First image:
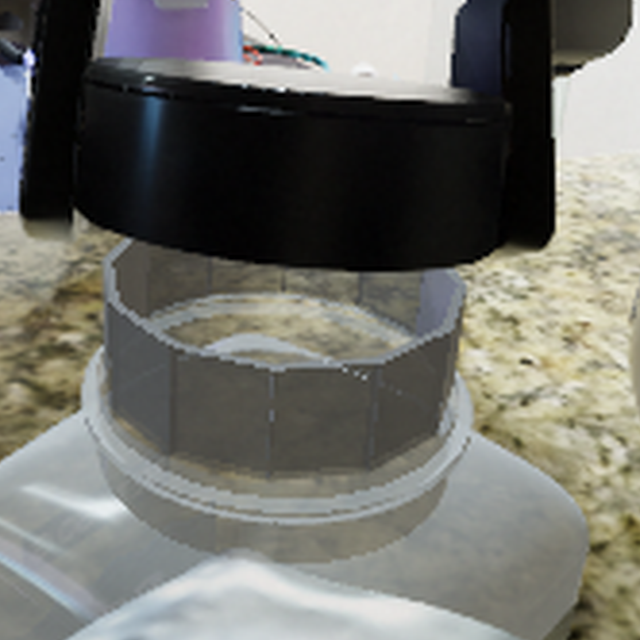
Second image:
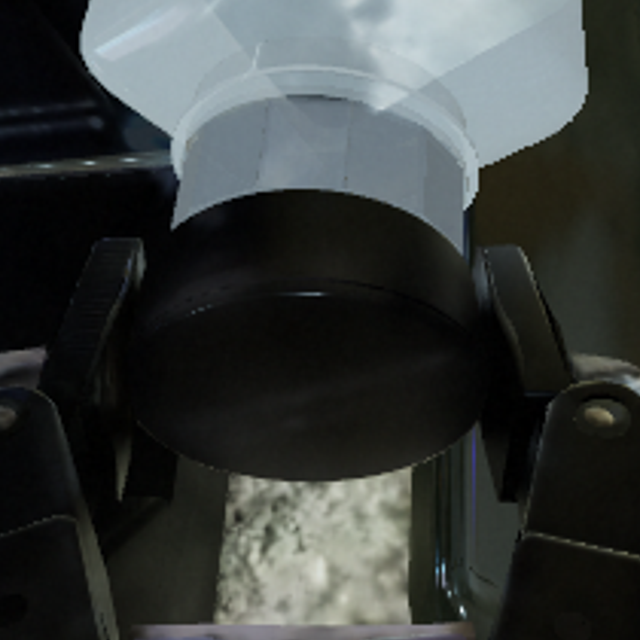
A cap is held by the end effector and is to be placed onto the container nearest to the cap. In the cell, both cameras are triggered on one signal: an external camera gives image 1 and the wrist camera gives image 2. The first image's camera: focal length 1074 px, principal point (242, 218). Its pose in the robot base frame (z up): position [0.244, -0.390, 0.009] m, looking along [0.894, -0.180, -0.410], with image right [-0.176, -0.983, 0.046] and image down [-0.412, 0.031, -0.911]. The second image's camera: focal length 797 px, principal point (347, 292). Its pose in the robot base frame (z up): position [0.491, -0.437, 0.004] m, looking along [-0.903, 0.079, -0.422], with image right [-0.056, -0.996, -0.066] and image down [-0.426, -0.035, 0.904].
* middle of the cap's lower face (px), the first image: (283, 221)
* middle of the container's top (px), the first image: (283, 271)
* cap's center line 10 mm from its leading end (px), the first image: (291, 147)
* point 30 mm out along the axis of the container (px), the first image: (298, 58)
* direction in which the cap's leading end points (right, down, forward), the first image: [-0.09, 0.98, 0.18]
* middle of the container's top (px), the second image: (317, 265)
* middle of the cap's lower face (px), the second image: (310, 306)
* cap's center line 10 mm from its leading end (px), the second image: (309, 357)
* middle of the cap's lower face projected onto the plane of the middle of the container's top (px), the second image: (314, 265)
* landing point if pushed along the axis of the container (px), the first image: (280, 272)
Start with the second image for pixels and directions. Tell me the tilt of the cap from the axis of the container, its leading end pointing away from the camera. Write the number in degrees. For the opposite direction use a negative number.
13
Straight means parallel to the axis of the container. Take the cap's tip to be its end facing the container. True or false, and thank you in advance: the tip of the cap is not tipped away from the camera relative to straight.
False
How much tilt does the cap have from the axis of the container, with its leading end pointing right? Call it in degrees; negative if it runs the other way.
-3
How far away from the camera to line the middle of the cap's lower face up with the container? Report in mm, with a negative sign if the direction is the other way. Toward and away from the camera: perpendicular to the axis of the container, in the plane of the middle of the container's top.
-0.1
